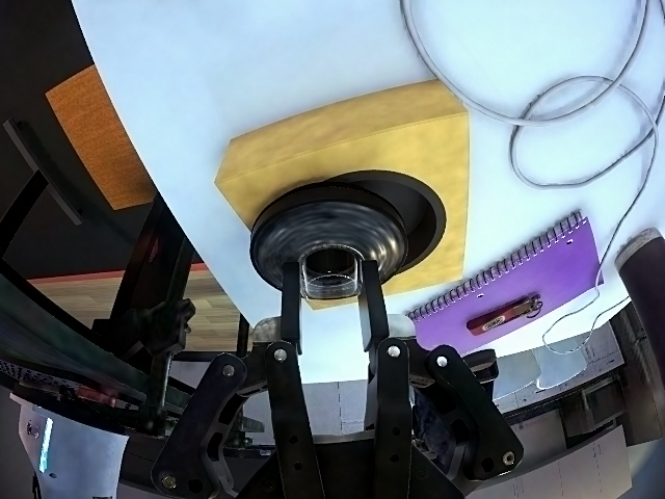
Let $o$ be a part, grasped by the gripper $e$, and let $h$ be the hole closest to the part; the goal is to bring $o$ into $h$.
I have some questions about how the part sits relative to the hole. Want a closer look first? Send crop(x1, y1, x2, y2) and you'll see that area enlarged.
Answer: crop(170, 10, 510, 350)
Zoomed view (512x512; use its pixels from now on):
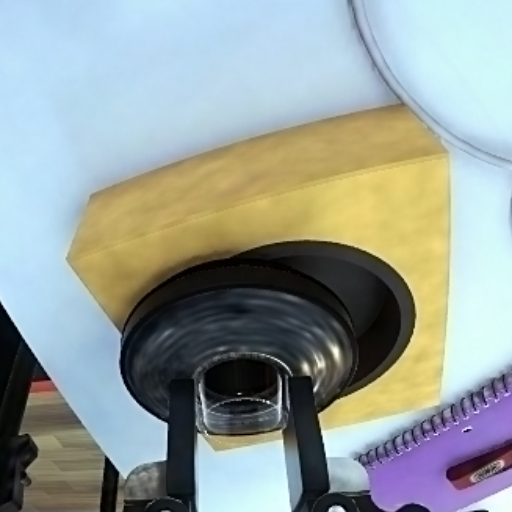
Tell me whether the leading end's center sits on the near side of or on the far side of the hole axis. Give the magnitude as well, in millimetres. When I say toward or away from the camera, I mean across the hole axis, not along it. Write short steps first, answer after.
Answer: Leading end at x=237, y=339, hole at x=293, y=342
Gap along the axis ≈ 1.8 mm
Pushed straight in, it lands at x=237, y=335
Its miss has a component of 12.7 px to the near side
Scale that way ≈ 1.87 px/mm
Offset = 12.7 / 1.87 = 6.8 mm
Answer: Near side, 6.8 mm
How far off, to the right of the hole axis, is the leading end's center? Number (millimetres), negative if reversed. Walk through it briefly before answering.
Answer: Leading end at x=237, y=339, hole at x=293, y=342
Gap along the axis ≈ 1.8 mm
Pushed straight in, it lands at x=237, y=335
Its miss has a component of 55.3 px left
Scale that way ≈ 2.87 px/mm
Offset = 55.3 / 2.87 = 19.3 mm
Answer: -19.3
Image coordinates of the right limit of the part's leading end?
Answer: x=338, y=328
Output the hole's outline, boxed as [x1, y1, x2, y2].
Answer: [182, 255, 401, 402]
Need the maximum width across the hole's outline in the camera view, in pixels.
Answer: 220 px
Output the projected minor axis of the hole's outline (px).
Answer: 145 px
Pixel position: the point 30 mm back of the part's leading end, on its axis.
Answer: x=242, y=413
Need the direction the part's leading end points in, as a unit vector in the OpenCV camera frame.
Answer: [-0.05, -0.76, 0.64]
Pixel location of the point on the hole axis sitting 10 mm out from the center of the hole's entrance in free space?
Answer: x=297, y=364
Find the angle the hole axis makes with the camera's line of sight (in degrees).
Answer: 50 degrees
